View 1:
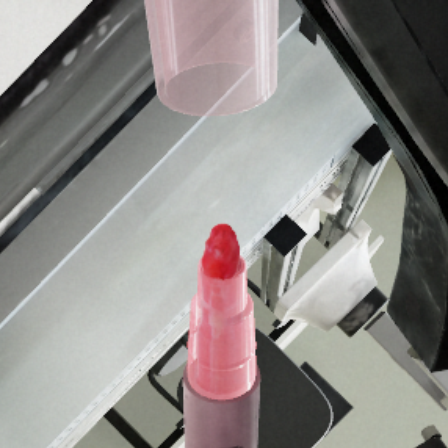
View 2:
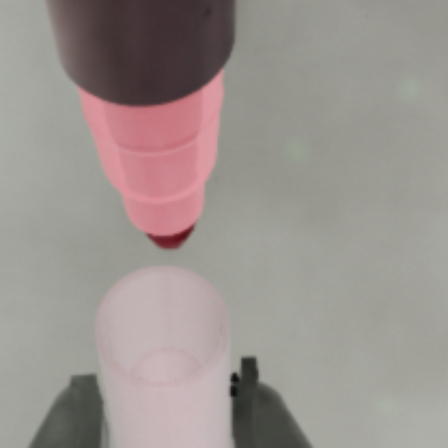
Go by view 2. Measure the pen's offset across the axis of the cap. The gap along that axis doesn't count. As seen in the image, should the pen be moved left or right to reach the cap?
Left
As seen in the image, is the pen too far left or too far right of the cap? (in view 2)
Too far right
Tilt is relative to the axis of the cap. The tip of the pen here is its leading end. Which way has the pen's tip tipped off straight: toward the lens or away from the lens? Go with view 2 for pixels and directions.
Toward the lens, by 3.1°.
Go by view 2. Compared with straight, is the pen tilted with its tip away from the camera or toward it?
It's tilted with its tip toward the camera.
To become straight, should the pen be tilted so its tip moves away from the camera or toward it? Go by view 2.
It should be tilted so its tip moves away from the camera.
